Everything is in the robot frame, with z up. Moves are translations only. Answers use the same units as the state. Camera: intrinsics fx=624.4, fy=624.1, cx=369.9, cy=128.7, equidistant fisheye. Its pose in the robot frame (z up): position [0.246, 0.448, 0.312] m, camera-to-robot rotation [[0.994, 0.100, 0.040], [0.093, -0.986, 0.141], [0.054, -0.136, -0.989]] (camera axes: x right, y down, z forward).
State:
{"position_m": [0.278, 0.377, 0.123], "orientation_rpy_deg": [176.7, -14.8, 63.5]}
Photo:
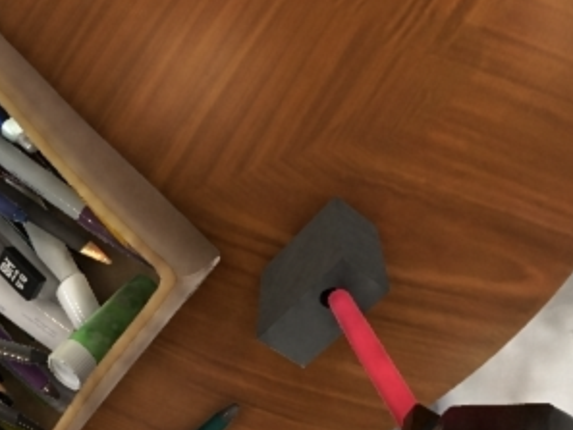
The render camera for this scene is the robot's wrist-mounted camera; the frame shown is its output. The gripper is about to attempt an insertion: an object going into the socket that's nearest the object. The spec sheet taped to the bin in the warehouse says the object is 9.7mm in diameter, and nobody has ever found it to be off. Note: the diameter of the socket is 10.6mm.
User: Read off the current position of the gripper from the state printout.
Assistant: [0.278, 0.377, 0.123]
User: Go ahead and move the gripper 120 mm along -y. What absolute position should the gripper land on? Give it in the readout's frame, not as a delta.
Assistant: [0.278, 0.257, 0.123]
